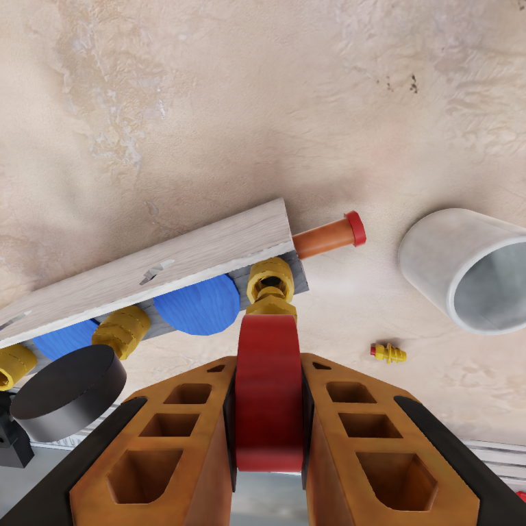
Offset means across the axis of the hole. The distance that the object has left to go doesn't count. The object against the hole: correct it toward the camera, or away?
away
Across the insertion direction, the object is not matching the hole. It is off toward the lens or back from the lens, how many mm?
Toward the lens, 2.8 mm.
